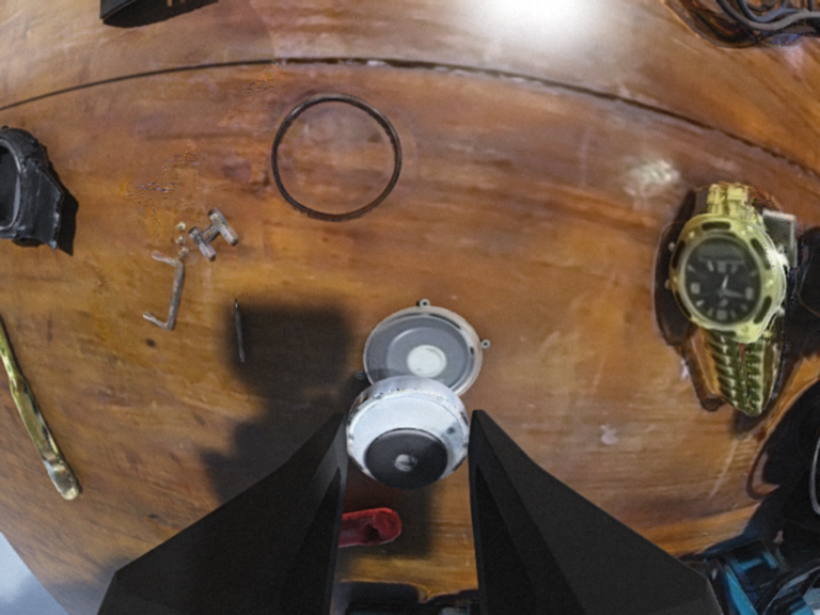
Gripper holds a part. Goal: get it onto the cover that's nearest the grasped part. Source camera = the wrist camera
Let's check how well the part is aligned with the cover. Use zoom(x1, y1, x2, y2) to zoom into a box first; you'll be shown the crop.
zoom(280, 240, 560, 520)
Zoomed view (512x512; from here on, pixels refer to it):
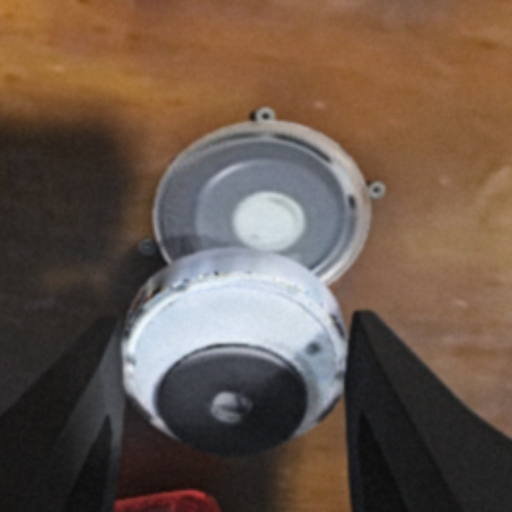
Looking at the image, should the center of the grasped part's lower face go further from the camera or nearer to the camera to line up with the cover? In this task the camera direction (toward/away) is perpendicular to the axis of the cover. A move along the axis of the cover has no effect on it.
nearer
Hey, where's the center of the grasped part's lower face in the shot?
(234, 342)
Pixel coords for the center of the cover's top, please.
(267, 227)
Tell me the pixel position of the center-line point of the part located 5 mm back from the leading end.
(234, 361)
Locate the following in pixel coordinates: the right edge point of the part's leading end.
(344, 341)
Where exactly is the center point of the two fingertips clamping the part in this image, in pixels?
(234, 346)
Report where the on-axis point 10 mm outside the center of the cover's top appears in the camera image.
(267, 255)
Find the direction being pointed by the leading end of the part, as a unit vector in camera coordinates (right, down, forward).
[0.00, -0.34, 0.94]
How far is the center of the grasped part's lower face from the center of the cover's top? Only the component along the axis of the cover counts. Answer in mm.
32.6 mm
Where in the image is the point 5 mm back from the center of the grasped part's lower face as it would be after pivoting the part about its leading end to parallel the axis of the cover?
(234, 362)
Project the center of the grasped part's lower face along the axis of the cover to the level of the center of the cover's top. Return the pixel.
(238, 239)
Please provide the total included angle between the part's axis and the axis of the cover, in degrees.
2.3
